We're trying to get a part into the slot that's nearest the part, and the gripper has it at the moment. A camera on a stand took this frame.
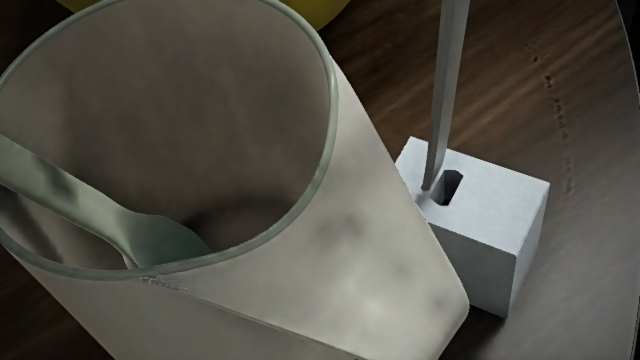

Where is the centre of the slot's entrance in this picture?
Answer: (446, 187)
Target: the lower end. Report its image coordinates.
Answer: (431, 178)
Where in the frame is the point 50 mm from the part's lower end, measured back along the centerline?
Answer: (445, 64)
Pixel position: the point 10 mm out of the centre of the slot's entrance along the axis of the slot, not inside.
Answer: (446, 166)
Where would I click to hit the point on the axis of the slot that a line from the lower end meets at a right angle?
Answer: (446, 180)
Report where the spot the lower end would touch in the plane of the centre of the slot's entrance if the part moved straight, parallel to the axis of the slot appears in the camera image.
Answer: (431, 185)
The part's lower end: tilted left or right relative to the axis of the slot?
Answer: Left
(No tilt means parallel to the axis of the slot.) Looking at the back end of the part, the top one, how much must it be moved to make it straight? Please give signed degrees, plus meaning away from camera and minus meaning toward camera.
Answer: +4°
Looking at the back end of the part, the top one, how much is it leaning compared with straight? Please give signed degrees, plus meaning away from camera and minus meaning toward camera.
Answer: -4°
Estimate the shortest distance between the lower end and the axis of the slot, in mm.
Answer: 4.3 mm
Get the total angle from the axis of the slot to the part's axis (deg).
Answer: 6°
